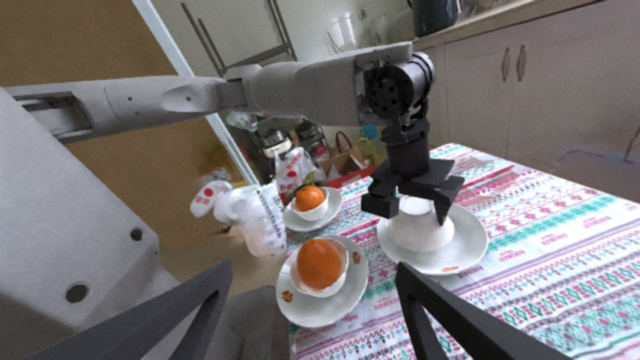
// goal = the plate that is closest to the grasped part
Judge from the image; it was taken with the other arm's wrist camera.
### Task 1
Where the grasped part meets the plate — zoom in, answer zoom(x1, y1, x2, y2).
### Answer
zoom(310, 100, 560, 350)
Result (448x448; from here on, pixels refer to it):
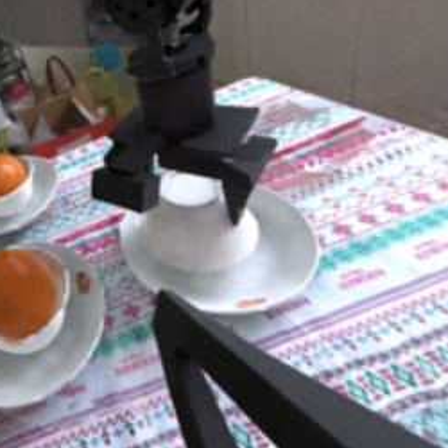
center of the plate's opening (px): [206, 231]
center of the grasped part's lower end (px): [194, 227]
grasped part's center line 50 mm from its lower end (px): [189, 191]
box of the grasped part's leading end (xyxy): [139, 191, 258, 271]
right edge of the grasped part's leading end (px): [257, 226]
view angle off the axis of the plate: 43°
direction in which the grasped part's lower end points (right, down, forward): [0.33, 0.82, 0.47]
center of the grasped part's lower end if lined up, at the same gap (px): [206, 229]
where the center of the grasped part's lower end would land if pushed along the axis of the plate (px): [194, 229]

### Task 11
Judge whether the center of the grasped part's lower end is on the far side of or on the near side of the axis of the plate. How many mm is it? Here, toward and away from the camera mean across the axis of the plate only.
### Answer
Unclear from this view: probably between 6.0 mm to the near side and 5.0 mm to the far side. A closer look or another angle would help.

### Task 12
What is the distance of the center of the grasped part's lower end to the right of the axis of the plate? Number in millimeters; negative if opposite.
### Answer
-10.5
